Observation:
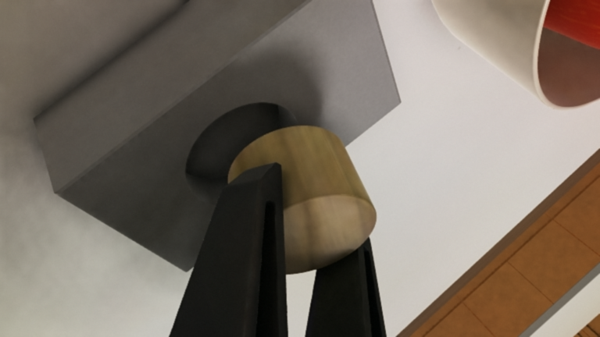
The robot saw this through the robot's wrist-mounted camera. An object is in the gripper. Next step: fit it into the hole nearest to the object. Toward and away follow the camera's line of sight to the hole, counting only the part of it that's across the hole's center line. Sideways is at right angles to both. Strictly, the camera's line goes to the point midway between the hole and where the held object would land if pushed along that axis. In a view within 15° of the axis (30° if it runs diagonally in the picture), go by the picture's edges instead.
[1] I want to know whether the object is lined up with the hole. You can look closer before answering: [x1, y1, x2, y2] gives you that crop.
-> [110, 0, 400, 290]
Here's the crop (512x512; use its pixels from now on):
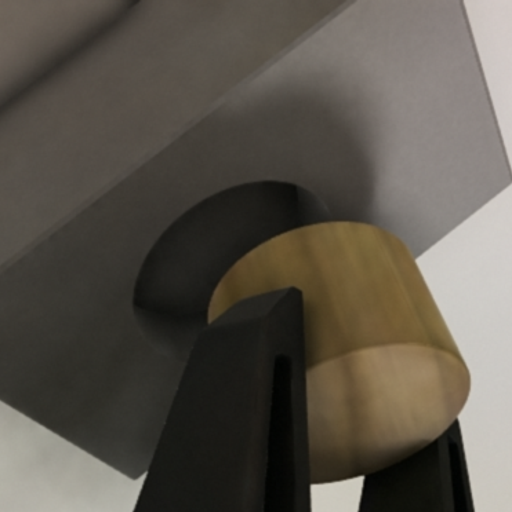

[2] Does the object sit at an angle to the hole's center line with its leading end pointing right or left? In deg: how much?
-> 15 degrees right

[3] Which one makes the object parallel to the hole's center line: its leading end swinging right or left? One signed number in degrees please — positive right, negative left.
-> -15
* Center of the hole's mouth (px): [240, 277]
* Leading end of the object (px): [314, 299]
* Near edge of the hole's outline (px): [185, 211]
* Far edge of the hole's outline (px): [285, 330]
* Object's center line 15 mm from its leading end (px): [344, 381]
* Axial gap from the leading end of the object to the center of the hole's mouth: 11.9 mm
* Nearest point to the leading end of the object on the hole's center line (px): [277, 325]
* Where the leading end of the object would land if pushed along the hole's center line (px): [276, 253]
